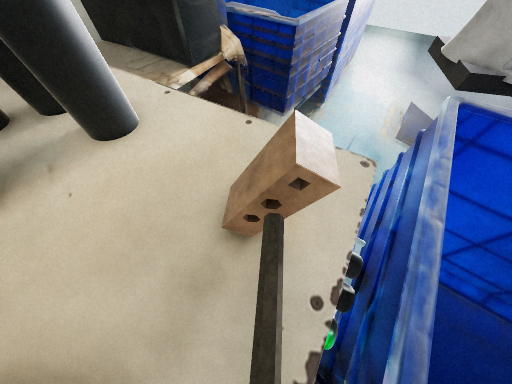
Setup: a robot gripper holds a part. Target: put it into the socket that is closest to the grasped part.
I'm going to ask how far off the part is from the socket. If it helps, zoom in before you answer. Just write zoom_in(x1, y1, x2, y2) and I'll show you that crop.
zoom_in(190, 150, 340, 300)
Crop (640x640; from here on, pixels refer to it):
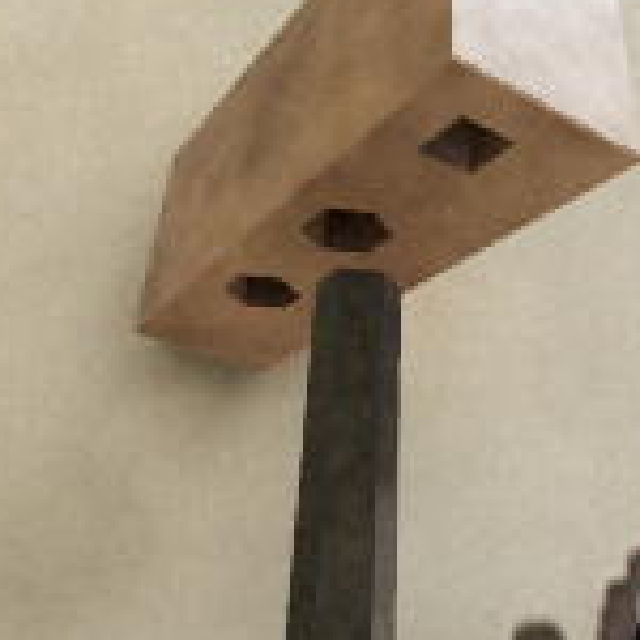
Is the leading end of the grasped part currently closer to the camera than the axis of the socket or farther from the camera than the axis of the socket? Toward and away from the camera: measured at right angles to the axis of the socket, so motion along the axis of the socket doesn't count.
closer
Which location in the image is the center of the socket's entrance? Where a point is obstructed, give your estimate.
(346, 231)
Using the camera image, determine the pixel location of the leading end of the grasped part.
(358, 287)
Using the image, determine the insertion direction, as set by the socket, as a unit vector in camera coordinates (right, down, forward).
[0.11, -0.82, 0.57]
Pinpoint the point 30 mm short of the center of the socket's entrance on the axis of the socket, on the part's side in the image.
(330, 453)
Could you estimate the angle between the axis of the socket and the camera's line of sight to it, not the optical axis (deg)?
59
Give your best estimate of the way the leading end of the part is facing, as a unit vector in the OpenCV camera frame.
[0.10, -0.81, 0.57]
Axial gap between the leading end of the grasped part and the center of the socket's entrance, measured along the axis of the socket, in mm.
12.5 mm
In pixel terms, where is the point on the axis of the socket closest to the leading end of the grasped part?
(340, 315)
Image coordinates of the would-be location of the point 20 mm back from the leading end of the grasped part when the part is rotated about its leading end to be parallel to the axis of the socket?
(348, 457)
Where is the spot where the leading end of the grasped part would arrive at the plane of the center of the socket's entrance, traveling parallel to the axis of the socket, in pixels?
(364, 199)
